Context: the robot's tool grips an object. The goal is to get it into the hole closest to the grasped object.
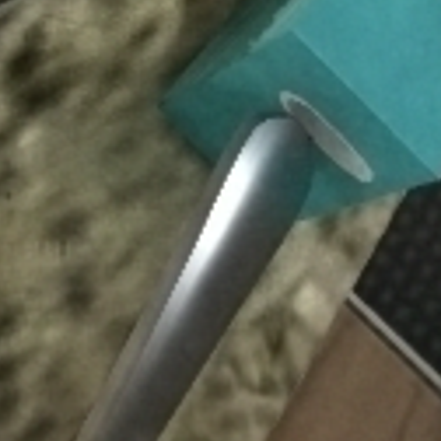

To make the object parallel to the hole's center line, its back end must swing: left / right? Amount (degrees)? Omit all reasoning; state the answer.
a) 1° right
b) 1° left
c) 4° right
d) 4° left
d
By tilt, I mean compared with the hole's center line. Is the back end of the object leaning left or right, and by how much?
Right, 4°
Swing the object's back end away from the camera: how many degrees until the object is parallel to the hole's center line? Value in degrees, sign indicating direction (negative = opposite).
13
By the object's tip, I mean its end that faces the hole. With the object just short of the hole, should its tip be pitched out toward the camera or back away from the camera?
Out toward the camera
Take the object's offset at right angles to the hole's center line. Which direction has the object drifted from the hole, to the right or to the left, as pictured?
It has drifted to the left.
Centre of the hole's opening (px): [325, 136]
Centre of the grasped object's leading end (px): [295, 121]
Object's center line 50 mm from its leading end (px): [177, 325]
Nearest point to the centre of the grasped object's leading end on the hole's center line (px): [322, 141]
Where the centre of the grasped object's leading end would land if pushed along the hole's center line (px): [299, 117]
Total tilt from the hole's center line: 14°
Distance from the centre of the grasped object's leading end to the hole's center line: 6.6 mm
